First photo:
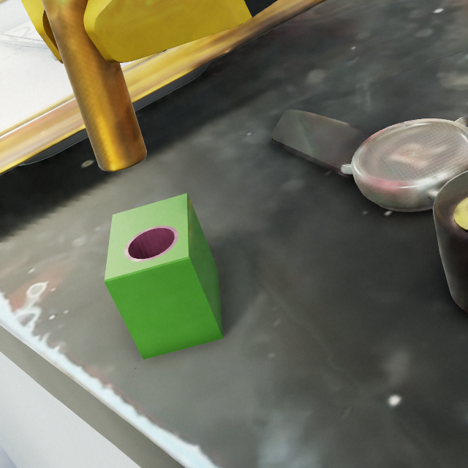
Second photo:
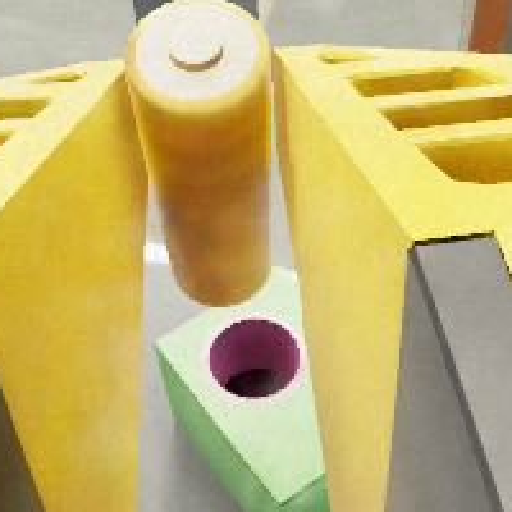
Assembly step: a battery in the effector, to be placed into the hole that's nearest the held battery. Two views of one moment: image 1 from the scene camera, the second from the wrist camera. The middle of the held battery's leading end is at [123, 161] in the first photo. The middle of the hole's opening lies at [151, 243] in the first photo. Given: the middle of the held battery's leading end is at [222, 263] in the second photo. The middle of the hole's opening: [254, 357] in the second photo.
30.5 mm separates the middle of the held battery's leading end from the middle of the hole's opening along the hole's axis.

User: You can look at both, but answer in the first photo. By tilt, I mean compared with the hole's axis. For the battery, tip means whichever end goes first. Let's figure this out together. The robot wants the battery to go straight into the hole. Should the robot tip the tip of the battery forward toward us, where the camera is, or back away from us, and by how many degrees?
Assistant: Back away from us, 5 degrees.

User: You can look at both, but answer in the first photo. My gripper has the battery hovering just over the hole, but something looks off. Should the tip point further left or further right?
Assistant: Further right.

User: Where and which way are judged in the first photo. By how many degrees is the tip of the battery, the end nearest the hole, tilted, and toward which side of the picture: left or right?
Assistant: 5° to the left

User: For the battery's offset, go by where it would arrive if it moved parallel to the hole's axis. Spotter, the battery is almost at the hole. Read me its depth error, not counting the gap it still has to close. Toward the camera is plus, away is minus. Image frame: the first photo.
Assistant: +2.8 mm

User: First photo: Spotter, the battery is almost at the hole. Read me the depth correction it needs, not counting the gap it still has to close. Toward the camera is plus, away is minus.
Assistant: -2.8 mm
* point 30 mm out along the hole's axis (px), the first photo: [115, 161]
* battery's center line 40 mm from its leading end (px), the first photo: [78, 21]
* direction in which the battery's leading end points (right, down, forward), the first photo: [0.22, 0.85, 0.47]
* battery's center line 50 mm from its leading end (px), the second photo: [195, 43]
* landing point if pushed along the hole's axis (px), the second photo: [232, 357]
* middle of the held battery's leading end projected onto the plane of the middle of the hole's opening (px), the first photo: [160, 244]
